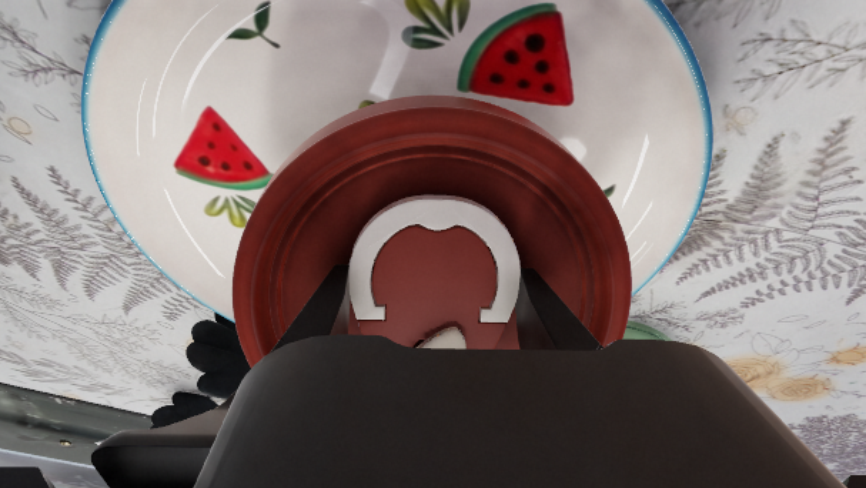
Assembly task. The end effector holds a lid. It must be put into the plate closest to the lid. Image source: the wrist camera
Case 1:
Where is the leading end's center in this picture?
(429, 285)
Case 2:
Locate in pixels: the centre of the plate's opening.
(393, 219)
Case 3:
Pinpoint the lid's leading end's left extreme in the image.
(243, 275)
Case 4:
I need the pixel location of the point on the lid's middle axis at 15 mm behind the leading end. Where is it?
(431, 307)
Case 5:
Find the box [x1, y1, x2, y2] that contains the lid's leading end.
[244, 94, 613, 434]
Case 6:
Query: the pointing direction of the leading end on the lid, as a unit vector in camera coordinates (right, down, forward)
[-0.01, -0.37, 0.93]
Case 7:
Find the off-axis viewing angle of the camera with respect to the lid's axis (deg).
25 degrees
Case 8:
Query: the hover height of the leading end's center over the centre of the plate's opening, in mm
28.1 mm
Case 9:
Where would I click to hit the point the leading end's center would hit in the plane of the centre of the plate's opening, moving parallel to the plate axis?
(431, 222)
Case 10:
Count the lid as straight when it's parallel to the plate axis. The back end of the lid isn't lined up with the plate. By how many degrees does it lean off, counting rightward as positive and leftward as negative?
+2°
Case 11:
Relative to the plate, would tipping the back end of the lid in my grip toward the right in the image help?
No
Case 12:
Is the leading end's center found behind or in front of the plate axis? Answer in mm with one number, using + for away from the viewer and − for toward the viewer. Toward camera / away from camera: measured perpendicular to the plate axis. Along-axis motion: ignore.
0.1
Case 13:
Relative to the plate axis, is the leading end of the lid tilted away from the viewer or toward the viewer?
Away
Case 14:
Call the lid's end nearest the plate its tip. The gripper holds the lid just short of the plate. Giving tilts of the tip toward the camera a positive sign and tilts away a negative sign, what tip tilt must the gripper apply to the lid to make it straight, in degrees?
+28°
